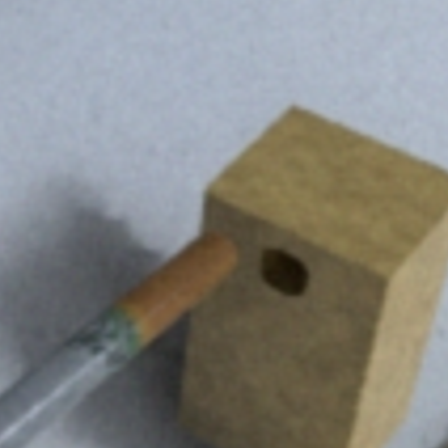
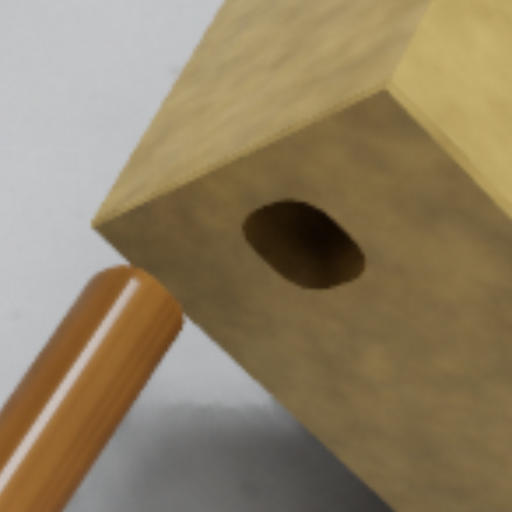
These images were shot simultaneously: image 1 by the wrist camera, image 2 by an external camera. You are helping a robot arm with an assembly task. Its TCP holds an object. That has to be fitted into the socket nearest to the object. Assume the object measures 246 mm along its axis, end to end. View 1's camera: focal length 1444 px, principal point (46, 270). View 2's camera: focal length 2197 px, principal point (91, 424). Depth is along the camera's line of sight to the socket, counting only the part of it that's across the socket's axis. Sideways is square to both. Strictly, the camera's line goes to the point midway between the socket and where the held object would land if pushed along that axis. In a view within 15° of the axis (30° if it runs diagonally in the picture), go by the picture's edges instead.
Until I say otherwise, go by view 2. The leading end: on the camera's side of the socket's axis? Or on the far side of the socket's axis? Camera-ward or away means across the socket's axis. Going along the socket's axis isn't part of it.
Far side

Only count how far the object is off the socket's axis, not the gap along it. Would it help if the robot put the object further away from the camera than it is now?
No

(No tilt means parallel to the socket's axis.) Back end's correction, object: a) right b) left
a

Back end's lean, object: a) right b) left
b

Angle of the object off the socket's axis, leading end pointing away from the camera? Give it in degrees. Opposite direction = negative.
-2.7

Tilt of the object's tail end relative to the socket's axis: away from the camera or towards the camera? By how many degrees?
2.7° away
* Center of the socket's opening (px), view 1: (283, 272)
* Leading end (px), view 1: (220, 249)
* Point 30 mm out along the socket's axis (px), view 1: (173, 391)
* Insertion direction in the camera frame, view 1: [0.60, -0.55, 0.58]
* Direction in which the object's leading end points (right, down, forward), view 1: [0.66, -0.49, 0.57]
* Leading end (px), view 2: (141, 294)
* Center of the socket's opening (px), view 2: (303, 245)
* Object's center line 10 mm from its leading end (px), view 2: (69, 402)
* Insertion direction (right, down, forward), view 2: [0.42, -0.75, 0.50]
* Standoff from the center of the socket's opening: 6.7 mm
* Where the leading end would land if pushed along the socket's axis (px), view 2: (181, 225)
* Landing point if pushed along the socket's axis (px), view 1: (244, 225)

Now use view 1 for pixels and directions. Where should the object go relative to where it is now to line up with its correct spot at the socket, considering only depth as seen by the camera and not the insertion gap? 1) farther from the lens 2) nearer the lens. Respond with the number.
1

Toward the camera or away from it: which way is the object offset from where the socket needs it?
Toward
